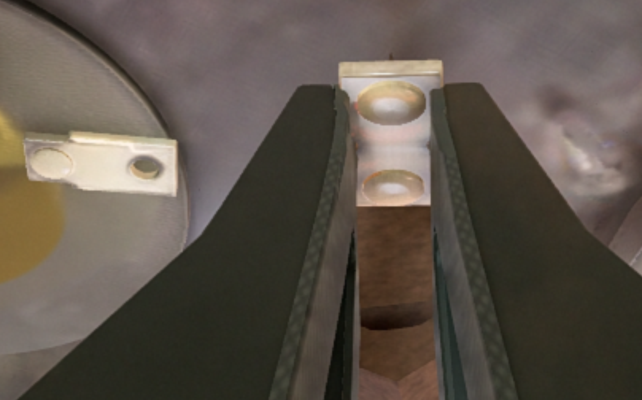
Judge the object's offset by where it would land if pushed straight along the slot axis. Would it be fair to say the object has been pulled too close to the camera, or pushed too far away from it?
pulled
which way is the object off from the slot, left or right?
right
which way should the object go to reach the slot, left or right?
left
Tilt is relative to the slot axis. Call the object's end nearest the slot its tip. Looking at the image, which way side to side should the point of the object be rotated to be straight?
Right
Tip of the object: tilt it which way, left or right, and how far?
7° to the right
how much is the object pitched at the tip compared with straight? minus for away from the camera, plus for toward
-13°
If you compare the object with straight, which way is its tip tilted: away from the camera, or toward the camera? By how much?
Away from the camera, 13 degrees
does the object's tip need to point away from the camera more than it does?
no
